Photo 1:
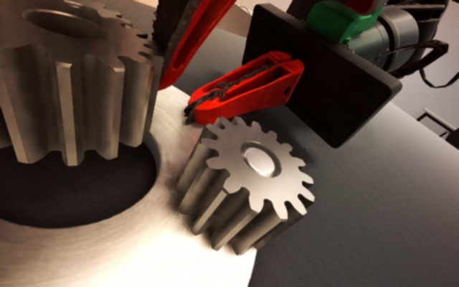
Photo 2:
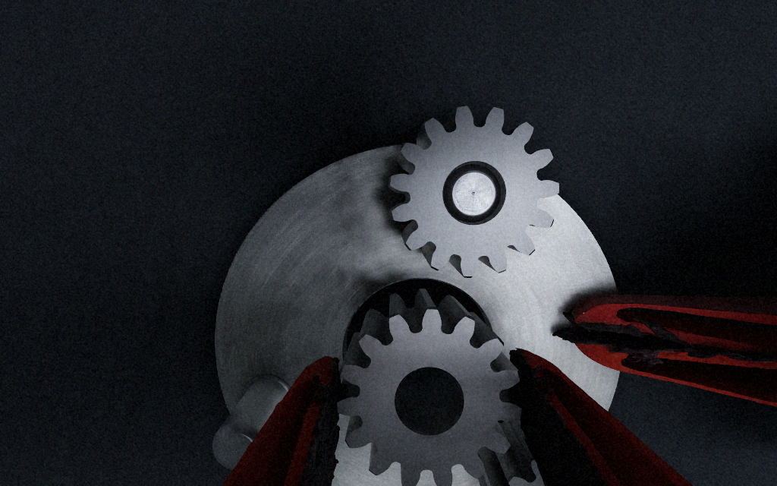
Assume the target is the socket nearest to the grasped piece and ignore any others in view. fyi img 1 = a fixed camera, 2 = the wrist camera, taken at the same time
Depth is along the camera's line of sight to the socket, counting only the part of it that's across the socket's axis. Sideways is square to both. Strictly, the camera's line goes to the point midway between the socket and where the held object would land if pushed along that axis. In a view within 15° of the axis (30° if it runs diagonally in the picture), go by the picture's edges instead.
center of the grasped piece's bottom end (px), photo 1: x=76, y=115
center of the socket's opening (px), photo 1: x=83, y=152
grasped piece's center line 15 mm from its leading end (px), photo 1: x=72, y=67
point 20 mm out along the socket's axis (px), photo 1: x=83, y=105
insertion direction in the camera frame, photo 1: [-0.43, 0.68, 0.59]
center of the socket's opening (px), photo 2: x=419, y=352
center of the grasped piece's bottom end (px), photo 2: x=420, y=359
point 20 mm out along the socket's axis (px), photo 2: x=425, y=383
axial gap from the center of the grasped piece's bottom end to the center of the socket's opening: 13.3 mm
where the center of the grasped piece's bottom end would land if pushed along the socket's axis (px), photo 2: x=416, y=341
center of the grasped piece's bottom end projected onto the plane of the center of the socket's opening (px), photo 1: x=77, y=144
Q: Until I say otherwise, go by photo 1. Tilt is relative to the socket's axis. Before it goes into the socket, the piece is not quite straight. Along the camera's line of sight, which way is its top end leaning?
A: Away from the camera
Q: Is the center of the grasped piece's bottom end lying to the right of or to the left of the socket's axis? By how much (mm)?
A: 1.6 mm left
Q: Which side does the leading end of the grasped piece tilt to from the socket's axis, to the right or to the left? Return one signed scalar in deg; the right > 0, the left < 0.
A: 2
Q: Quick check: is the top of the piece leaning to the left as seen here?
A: Yes.
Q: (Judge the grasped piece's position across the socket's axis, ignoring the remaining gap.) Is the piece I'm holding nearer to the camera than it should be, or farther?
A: It's farther than it should be.
